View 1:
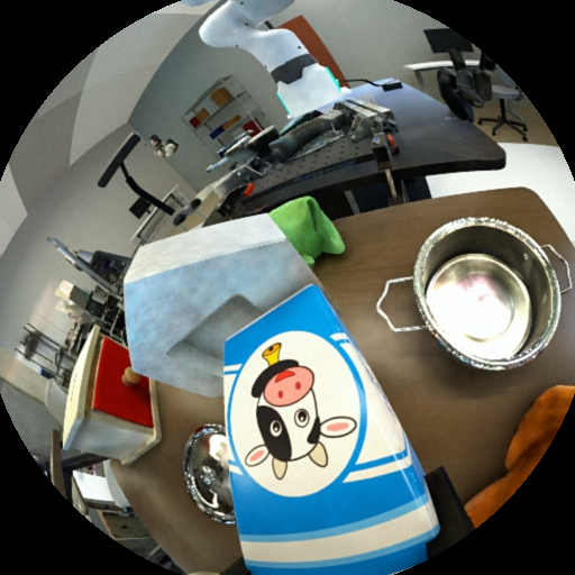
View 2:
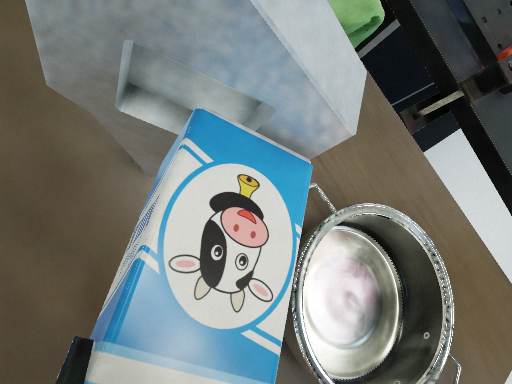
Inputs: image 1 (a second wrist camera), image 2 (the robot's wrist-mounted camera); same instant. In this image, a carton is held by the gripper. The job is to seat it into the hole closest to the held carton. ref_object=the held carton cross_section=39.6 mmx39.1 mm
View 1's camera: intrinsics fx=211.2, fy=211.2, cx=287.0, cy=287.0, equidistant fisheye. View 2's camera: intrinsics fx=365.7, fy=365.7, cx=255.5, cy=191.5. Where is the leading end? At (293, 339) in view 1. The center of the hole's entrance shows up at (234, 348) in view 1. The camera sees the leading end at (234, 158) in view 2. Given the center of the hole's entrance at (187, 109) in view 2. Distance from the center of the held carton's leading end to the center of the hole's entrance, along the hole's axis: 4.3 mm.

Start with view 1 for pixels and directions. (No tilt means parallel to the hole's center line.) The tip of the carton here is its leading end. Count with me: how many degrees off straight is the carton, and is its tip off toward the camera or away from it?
7.4 degrees, away from the camera.

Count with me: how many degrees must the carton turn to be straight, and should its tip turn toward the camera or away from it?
7.4 degrees, toward the camera.

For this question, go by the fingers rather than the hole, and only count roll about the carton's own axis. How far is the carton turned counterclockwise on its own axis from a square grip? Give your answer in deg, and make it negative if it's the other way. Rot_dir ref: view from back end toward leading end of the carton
-1.4

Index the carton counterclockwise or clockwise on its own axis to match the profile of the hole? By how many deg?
1.4 deg counterclockwise
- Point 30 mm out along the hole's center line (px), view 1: (253, 420)
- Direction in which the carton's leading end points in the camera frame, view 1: [-0.20, -0.54, 0.82]
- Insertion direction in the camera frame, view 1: [-0.33, -0.61, 0.72]
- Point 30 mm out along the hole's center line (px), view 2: (153, 204)
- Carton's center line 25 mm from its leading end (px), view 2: (213, 226)
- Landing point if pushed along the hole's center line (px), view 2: (237, 147)
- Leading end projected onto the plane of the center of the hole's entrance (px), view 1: (289, 331)

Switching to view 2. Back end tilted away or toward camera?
toward

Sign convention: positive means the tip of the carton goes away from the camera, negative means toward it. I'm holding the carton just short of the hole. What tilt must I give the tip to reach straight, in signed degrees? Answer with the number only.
-10.1
